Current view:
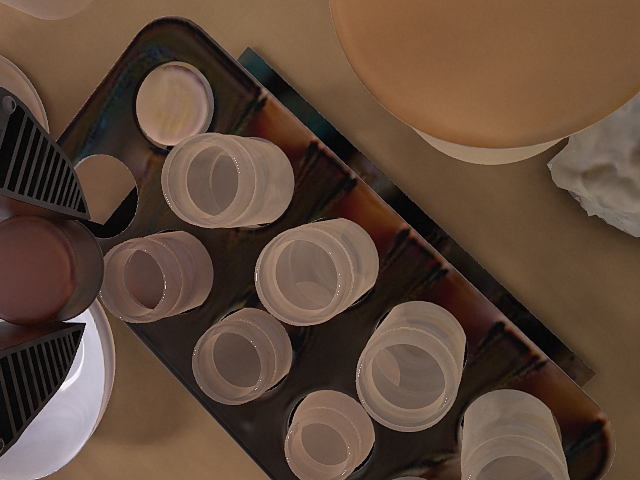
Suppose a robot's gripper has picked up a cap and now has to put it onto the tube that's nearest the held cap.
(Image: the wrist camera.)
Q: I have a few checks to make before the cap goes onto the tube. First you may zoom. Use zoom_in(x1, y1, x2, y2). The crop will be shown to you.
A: zoom_in(0, 70, 300, 370)
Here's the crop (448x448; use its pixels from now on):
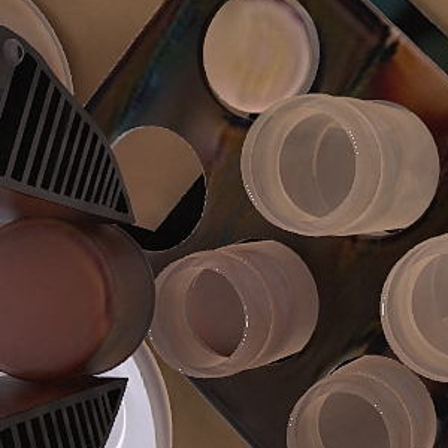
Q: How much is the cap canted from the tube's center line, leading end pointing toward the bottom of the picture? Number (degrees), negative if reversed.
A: +3.5
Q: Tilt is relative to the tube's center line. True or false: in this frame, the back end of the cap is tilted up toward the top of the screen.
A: True
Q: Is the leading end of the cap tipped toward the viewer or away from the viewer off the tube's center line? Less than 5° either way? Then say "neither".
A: away
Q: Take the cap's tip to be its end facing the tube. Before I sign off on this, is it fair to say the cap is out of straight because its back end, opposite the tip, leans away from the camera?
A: No
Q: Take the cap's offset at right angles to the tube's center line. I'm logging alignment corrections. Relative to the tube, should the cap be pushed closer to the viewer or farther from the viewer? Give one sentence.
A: It should be pushed closer to the viewer.
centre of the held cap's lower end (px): (81, 296)
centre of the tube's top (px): (197, 317)
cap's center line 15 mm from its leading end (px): (35, 298)
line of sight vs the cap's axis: 30.1°
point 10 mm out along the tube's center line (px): (170, 324)
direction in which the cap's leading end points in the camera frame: [0.12, 0.02, 0.99]
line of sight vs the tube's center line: 32.2°
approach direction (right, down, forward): [0.25, -0.07, 0.97]
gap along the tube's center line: 20 mm
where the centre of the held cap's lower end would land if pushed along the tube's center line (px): (143, 285)
